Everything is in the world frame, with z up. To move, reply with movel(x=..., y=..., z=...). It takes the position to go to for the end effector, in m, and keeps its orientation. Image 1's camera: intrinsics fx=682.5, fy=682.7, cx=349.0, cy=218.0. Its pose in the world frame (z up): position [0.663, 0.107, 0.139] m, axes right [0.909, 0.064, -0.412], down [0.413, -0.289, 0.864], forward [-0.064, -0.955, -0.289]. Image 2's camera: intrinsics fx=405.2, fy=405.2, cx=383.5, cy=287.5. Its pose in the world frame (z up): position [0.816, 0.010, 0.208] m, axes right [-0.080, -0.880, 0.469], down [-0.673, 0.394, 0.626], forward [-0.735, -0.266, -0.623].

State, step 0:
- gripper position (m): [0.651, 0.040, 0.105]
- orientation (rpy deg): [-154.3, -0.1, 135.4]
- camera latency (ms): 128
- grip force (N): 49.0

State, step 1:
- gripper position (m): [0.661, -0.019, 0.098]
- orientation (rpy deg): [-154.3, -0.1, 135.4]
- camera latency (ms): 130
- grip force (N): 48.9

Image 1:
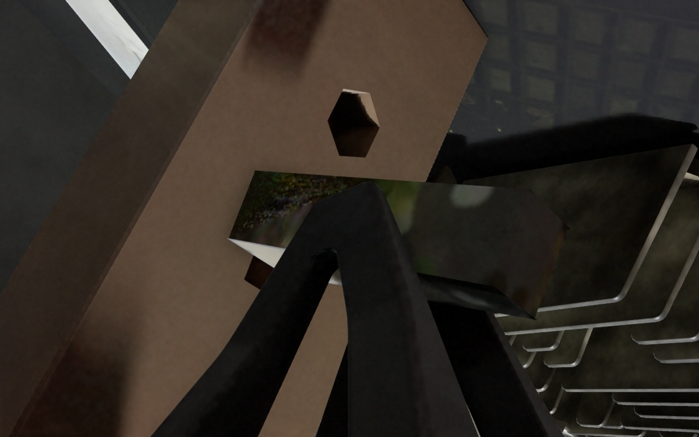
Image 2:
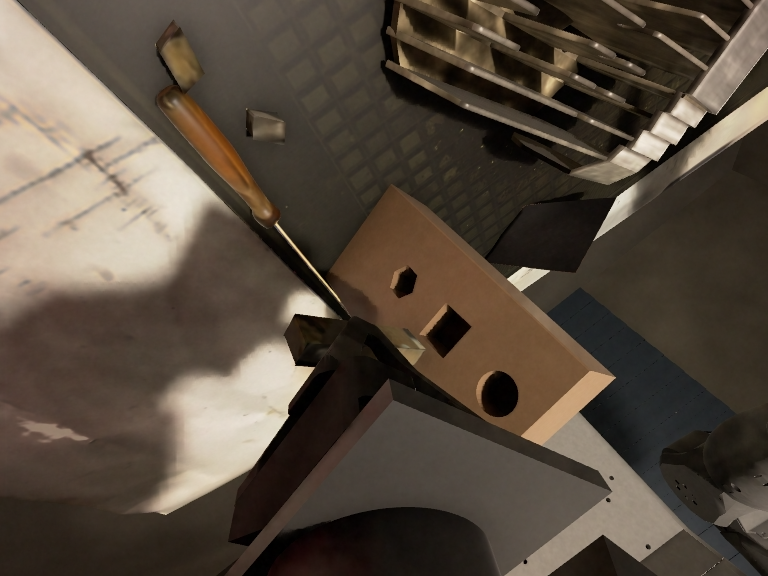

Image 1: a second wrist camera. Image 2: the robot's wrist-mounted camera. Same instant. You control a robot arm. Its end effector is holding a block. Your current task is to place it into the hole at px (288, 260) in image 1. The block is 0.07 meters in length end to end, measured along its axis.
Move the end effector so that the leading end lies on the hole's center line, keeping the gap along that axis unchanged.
movel(x=0.674, y=-0.033, z=0.099)
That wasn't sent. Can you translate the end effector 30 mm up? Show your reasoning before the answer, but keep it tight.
Now at [0.661, -0.019, 0.098]
Move by [0.000, 0.000, 0.030]
x: 0.661 + 0.000 = 0.661
y: -0.019 + 0.000 = -0.019
z: 0.098 + 0.030 = 0.128
Answer: movel(x=0.661, y=-0.019, z=0.128)
